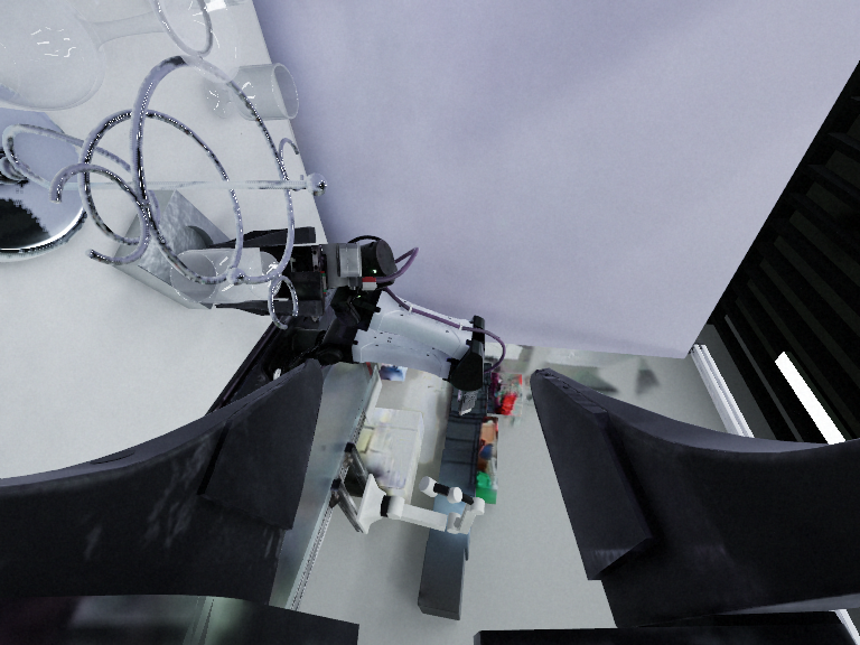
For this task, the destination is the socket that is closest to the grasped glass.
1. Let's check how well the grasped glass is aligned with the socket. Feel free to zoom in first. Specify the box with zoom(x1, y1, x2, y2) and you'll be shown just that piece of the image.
zoom(130, 160, 320, 350)
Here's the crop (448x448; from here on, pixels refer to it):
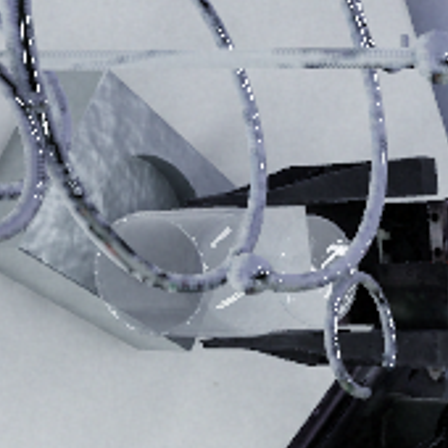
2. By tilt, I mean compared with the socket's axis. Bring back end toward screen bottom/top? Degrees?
Toward screen bottom, 3°
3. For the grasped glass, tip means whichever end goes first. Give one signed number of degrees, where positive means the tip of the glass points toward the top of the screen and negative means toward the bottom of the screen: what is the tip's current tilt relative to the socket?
-3
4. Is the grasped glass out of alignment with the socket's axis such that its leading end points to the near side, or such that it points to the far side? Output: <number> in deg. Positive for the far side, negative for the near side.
7
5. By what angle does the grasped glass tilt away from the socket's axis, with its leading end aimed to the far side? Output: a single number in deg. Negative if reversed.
7
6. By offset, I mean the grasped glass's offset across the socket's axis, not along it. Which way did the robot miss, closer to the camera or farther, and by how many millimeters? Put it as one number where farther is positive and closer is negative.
-6.9 mm
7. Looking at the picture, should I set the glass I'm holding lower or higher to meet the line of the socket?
higher
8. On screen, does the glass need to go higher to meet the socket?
Yes
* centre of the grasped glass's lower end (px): (154, 274)
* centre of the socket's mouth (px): (153, 221)
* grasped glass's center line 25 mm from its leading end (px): (189, 273)
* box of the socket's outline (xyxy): [95, 154, 203, 286]
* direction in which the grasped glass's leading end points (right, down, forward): [-0.95, -0.02, 0.30]
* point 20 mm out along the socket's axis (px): (184, 222)
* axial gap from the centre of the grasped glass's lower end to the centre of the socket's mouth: 5.0 mm
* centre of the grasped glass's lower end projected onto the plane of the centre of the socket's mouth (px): (146, 274)
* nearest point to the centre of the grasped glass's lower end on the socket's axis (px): (161, 221)
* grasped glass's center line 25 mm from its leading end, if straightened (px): (193, 275)
